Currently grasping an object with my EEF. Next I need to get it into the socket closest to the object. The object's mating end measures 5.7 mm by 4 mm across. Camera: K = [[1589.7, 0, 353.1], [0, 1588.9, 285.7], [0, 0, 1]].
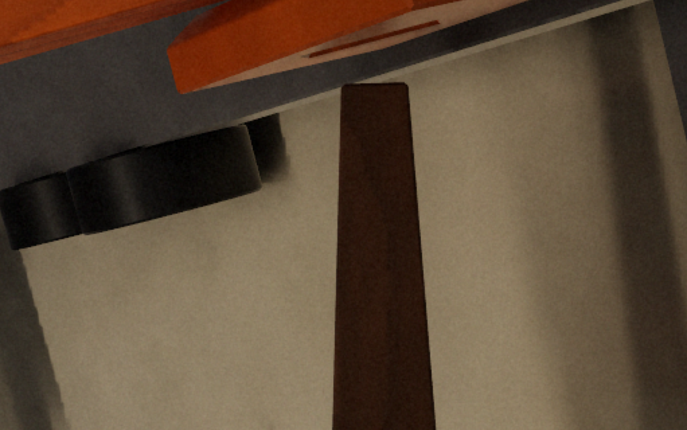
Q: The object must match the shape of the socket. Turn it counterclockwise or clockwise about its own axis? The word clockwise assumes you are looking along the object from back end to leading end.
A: counterclockwise

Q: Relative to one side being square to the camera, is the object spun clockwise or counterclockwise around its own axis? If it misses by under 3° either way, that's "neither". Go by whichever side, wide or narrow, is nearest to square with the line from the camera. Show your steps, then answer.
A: Across its leading end, its midline runs from [340, 85] to [408, 83]
Square to the camera, that would run from [340, 85] to [408, 83]
So it's rolled about 0°
Answer: neither

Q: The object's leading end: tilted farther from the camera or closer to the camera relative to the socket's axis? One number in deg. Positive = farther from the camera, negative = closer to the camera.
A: 2

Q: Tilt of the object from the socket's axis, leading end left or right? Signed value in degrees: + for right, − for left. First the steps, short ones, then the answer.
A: Leading end at [374, 84]
20 mm back along its center line: [382, 358]
If it were straight, that would be at [446, 347]
The difference has a component of 65.1 px left
At about 13.6 px/mm, that's 65.1 / 13.6 = 4.8 mm
Its back end leans asin(4.8 / 20) = 14° that way, so its leading end points right
Answer: 14

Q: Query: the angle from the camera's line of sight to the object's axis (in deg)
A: 87°

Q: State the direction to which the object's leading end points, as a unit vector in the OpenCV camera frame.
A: [-0.03, -1.00, -0.07]

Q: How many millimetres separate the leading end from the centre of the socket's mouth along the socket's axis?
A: 3.3 mm

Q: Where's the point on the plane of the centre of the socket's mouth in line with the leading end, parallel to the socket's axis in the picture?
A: [362, 40]

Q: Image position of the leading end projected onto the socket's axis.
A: [381, 82]
